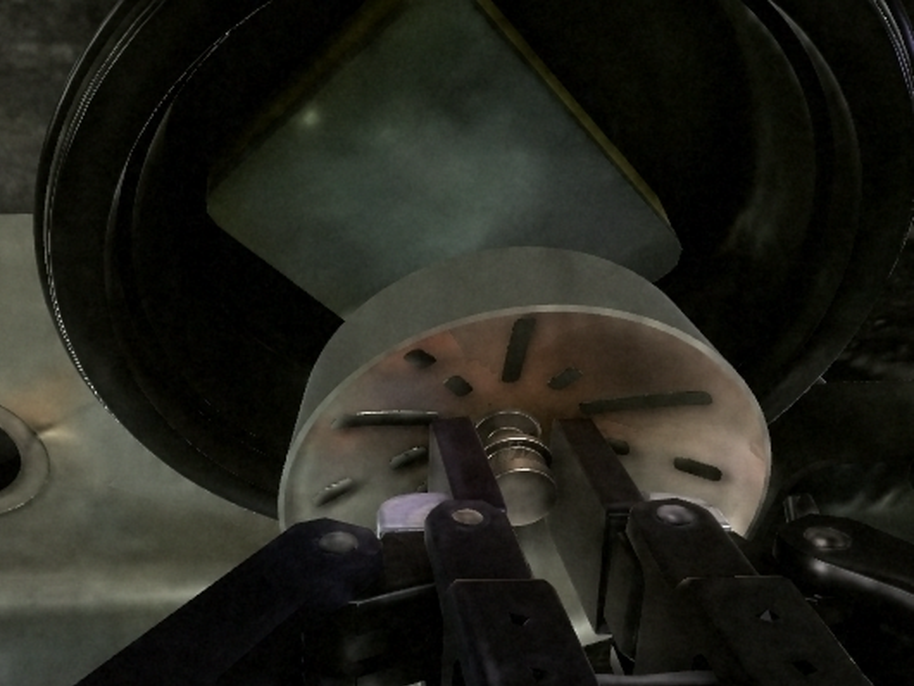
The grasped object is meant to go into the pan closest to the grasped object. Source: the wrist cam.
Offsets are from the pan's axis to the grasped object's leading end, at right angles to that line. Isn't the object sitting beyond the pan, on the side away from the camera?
Yes
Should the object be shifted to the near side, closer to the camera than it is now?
Yes
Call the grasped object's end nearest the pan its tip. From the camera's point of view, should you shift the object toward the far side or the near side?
The near side
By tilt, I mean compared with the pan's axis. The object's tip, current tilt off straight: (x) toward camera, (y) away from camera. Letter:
y
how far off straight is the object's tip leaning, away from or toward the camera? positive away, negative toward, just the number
+9°
